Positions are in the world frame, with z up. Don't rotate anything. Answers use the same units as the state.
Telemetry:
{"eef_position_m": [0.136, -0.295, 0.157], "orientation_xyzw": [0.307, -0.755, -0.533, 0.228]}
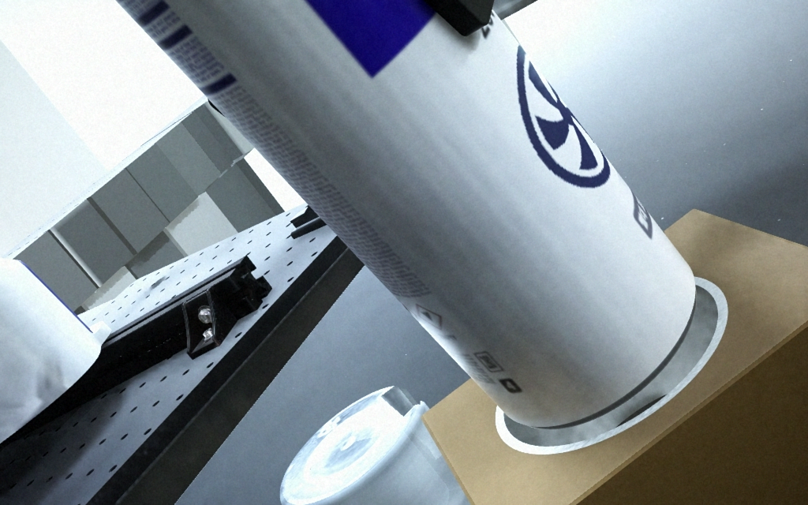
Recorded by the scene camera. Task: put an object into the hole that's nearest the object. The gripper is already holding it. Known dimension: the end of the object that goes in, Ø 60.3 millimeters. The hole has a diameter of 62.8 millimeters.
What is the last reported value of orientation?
[0.307, -0.755, -0.533, 0.228]
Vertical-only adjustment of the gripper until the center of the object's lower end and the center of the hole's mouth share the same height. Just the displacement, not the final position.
[0.000, 0.000, -0.006]
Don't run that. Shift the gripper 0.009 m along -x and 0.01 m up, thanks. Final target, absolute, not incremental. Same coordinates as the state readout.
[0.127, -0.295, 0.167]
